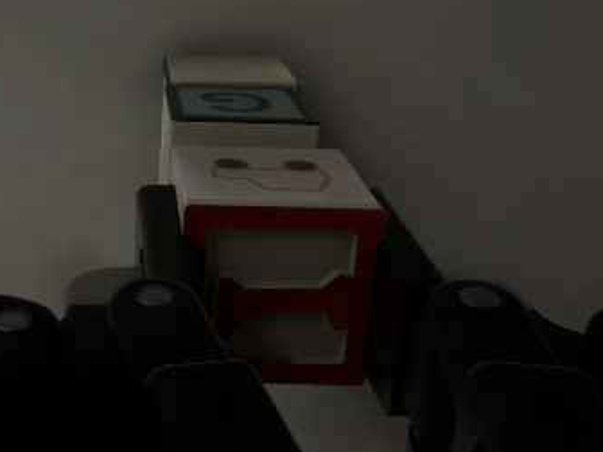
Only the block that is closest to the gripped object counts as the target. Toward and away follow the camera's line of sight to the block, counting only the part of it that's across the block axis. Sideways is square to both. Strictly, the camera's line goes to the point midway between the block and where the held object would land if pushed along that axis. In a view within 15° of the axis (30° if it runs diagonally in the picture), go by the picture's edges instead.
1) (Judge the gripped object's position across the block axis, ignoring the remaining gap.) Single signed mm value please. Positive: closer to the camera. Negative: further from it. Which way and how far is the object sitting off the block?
2

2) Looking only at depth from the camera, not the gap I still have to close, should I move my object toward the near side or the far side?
Toward the far side.
